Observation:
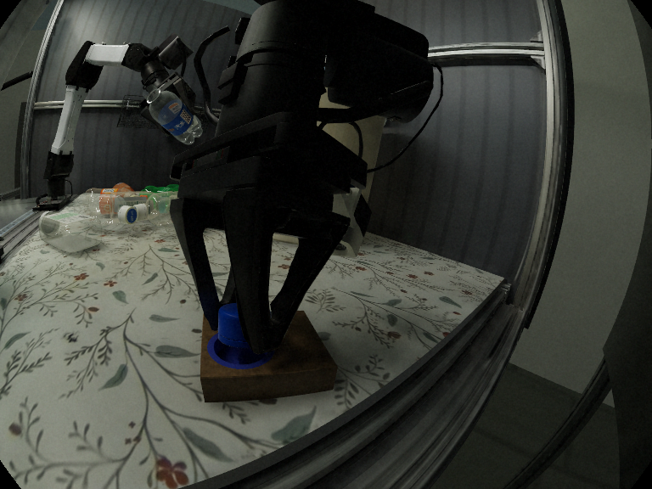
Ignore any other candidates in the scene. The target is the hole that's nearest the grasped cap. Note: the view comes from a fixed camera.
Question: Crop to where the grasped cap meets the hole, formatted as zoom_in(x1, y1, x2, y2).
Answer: zoom_in(200, 300, 320, 420)
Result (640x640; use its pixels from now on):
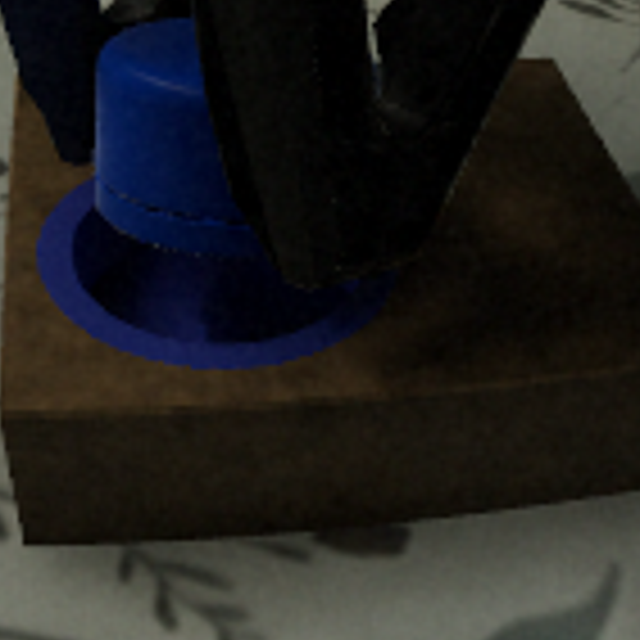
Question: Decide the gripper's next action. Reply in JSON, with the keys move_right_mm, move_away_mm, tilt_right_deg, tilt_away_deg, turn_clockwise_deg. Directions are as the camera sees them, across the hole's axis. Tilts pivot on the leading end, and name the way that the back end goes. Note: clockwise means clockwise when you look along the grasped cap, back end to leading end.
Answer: {"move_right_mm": -2.2, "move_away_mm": 0.3, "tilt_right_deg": -1, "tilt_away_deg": -14, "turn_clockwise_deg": 0}
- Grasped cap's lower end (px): (237, 204)
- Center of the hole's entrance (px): (217, 249)
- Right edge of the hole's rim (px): (363, 249)
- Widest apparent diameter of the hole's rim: 293 px
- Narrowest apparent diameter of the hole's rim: 175 px
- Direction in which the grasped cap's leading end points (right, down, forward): [-0.08, 1.00, 0.01]
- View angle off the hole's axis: 53 degrees
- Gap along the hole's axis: 6.4 mm
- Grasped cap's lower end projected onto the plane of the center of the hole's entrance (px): (237, 251)
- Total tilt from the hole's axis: 14 degrees
